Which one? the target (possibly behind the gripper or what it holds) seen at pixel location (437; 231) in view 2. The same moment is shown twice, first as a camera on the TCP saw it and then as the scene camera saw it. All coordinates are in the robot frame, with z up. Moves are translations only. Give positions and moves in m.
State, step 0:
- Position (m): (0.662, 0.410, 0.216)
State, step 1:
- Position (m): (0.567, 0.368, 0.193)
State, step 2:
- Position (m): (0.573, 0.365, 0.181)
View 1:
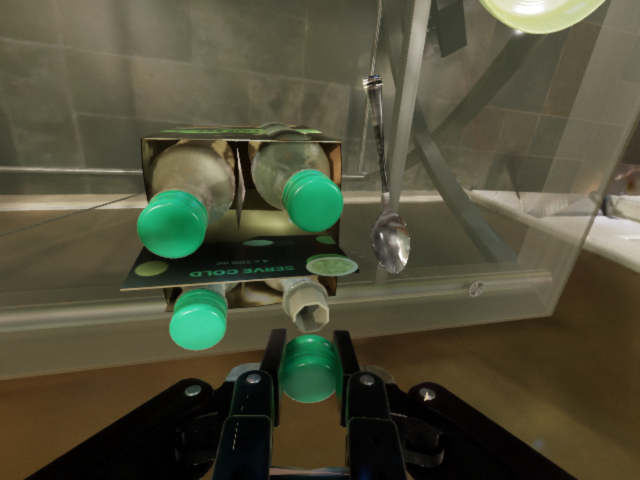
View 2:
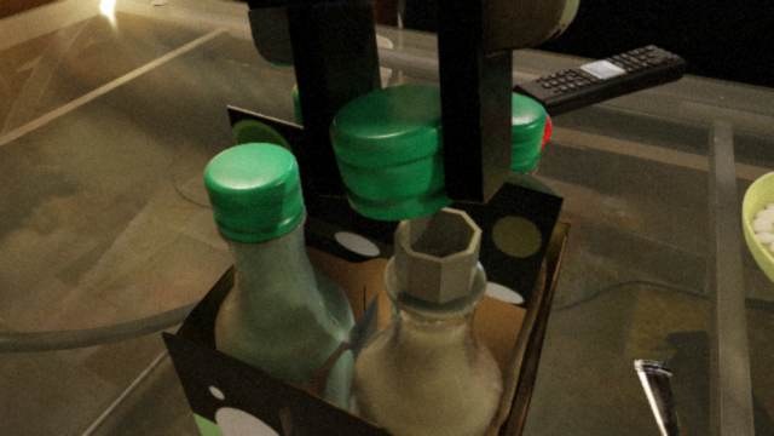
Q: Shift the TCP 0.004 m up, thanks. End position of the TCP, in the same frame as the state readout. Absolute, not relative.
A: (0.573, 0.365, 0.185)

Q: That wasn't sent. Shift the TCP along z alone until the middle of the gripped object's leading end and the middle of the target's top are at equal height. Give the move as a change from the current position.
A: (0.000, 0.000, -0.017)
